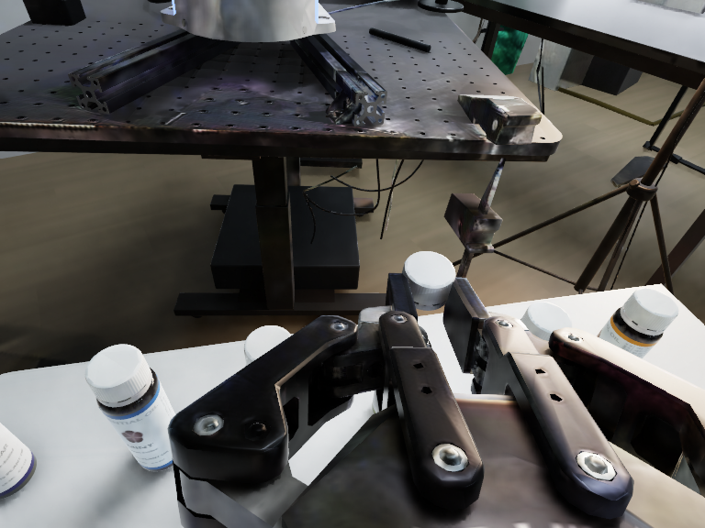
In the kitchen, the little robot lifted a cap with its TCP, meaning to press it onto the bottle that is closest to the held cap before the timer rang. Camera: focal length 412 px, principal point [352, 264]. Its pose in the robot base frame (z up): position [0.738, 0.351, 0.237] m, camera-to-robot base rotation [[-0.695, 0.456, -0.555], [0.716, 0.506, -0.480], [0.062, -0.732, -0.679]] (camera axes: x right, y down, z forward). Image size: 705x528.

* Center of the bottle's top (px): [411, 336]
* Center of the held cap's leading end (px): [423, 290]
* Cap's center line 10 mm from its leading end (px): [428, 275]
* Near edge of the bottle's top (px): [407, 349]
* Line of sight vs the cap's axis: 41°
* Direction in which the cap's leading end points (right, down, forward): [-0.05, 0.68, 0.73]
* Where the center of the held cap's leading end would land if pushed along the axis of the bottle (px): [412, 332]
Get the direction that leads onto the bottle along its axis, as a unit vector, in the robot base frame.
[0.00, 0.00, -1.00]
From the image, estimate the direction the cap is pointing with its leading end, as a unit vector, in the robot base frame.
[-0.06, -0.05, -1.00]
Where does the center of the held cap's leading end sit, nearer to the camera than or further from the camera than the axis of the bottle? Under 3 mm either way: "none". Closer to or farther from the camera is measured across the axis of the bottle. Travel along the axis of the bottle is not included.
none
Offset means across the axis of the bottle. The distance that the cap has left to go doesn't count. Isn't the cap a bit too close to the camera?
No
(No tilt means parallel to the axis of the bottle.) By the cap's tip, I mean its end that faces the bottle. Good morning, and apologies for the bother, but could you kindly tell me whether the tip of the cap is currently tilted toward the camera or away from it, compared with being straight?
Away
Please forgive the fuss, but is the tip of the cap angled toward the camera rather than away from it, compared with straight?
No
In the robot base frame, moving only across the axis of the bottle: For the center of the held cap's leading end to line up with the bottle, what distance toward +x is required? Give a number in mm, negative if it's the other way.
2.3
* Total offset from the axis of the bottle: 2.4 mm
